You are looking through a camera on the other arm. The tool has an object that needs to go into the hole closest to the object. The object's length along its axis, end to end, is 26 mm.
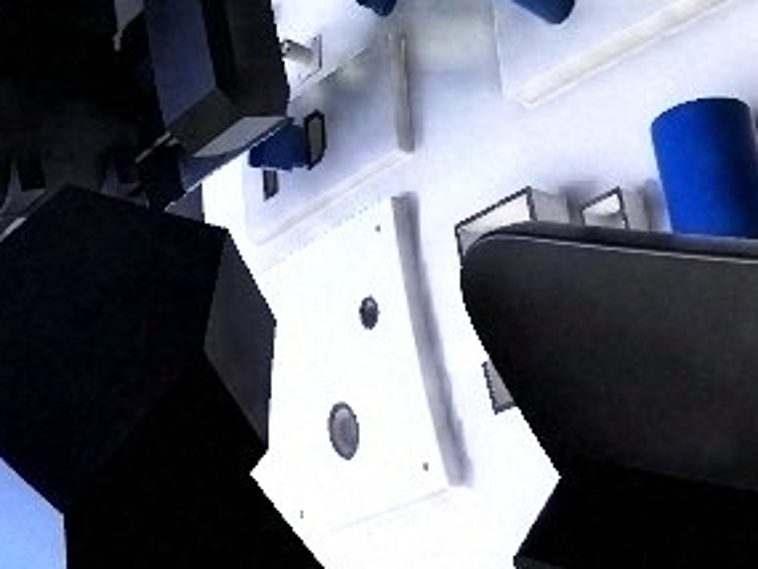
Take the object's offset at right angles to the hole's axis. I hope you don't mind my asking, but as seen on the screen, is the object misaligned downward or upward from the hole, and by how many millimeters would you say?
Downward, 5.7 mm

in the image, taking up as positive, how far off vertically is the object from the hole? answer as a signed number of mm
-5.7 mm

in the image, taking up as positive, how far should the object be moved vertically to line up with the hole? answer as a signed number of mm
+5.7 mm

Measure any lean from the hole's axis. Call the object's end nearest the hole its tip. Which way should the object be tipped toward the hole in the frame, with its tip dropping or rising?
dropping

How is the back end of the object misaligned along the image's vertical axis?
Tilted down
